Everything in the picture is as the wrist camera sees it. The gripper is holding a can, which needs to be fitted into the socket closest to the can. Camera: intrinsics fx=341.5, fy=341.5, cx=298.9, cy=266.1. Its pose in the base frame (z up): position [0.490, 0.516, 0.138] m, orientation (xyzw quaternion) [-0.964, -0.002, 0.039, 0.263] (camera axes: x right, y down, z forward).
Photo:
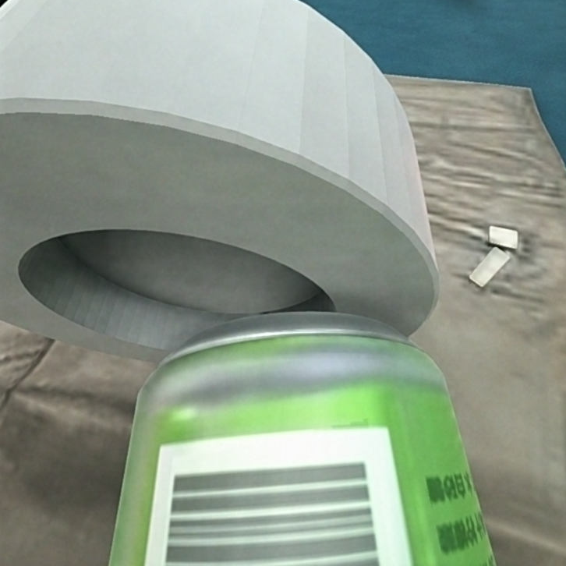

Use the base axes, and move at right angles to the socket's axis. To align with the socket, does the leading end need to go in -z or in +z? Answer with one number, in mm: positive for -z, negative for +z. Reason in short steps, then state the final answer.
Move right ≈ -21.2 mm, along [0.97, -0.02, -0.25]
Move away from the camera ≈ -3.3 mm, along [-0.25, 0.00, -0.97]
z: -21.2 × -0.25 + -3.3 × -0.97 = 8.5 mm
So: -8.5
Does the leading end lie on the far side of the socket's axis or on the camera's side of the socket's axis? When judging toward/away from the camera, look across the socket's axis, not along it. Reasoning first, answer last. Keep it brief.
Leading end at (291, 354), socket at (192, 315)
Gap along the axis ≈ 4.9 mm
Pushed straight in, it lands at (292, 331)
Its miss has a component of 5.5 px away from the camera
Scale that way ≈ 1.66 px/mm
Offset = 5.5 / 1.66 = 3.3 mm
So: Far side
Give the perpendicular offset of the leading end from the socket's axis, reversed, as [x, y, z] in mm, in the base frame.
[-19.6, 0.4, 8.6]
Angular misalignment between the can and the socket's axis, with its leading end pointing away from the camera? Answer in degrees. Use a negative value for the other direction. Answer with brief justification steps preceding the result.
If it were straight, the can would be seen about 74° from end-on
It's seen about 73° from end-on
Its tail end leans 74 - 73 = 1° towards the camera, so its leading end points away from the camera
So: 1
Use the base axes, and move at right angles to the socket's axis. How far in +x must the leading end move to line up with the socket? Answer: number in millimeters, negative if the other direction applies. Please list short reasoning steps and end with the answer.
Move right ≈ -21.2 mm, along [0.97, -0.02, -0.25]
Move away from the camera ≈ -3.3 mm, along [-0.25, 0.00, -0.97]
x: -21.2 × 0.97 + -3.3 × -0.25 = -19.7 mm
So: -19.7
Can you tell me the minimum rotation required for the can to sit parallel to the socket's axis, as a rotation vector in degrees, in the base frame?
[0, 0, -6]
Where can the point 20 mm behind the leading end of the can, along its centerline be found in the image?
(297, 463)
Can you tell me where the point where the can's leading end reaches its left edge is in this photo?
(173, 355)
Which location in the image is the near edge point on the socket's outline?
(173, 233)
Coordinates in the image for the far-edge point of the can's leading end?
(277, 380)
